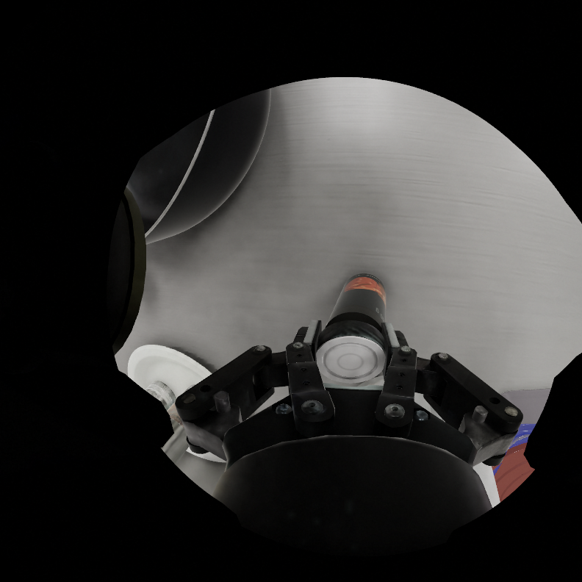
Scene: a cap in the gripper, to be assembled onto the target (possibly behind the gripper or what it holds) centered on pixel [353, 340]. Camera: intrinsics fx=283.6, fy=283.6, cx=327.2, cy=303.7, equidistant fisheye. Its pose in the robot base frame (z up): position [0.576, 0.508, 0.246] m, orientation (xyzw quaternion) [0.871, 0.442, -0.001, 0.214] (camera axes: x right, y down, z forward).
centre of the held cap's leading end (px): (350, 345)
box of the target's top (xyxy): [322, 311, 385, 366]
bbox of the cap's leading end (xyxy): [316, 320, 384, 367]
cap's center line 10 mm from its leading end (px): (350, 358)
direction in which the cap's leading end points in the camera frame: [0.07, -0.62, 0.78]
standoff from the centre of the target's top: 12 mm
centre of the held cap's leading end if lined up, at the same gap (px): (351, 350)
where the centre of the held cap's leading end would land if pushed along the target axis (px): (353, 336)

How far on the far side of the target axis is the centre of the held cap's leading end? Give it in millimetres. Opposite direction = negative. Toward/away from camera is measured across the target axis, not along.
-3

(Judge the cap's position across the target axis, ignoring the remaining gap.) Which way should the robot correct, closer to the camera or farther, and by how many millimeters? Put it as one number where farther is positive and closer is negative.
+3 mm

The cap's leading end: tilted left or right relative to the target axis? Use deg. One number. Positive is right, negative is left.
-9.1

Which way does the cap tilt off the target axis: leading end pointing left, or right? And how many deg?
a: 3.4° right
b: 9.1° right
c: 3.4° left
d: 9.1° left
d

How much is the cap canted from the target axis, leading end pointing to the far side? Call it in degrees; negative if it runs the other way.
-14.9

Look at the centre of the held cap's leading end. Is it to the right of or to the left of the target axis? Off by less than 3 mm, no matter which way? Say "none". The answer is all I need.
none

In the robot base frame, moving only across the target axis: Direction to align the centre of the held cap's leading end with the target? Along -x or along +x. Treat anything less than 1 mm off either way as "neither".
+x

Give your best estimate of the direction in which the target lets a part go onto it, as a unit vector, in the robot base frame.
[0.00, 0.00, -1.00]

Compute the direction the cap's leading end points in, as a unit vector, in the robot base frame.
[-0.29, 0.08, -0.95]
